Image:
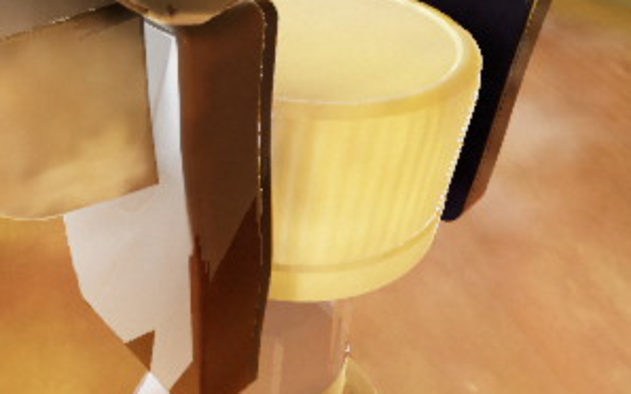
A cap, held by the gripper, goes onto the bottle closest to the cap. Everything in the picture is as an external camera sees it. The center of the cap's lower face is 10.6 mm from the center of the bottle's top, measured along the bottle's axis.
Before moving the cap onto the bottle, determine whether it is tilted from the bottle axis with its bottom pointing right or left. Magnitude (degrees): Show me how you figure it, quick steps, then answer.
Bottom at [291, 195]
20 mm back along its center line: [304, 29]
If it were straight, that would be at [304, 32]
The difference has a component of 0.0 px left
At about 10.52 px/mm, that's 0.0 / 10.52 = 0.0 mm
Its rear end leans asin(0.0 / 20) = 0° that way
So: 0°
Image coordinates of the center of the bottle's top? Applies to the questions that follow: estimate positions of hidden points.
[254, 258]
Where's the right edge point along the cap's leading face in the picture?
[435, 203]
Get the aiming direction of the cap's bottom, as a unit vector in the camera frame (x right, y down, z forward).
[-0.02, 0.77, 0.63]
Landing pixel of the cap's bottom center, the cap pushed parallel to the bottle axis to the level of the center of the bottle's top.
[286, 259]
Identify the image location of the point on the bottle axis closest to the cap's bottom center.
[256, 194]
